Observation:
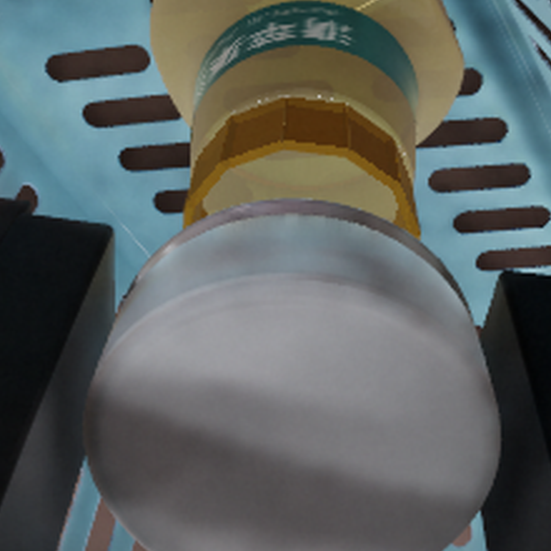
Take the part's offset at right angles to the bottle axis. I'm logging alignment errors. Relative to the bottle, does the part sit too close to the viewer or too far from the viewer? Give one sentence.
It sits too close to the viewer.

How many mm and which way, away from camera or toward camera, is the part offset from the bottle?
4 mm toward the camera.

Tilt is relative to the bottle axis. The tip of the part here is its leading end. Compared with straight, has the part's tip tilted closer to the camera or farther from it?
Farther from the camera.

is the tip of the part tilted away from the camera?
yes

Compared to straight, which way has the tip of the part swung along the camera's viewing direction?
Away from the camera
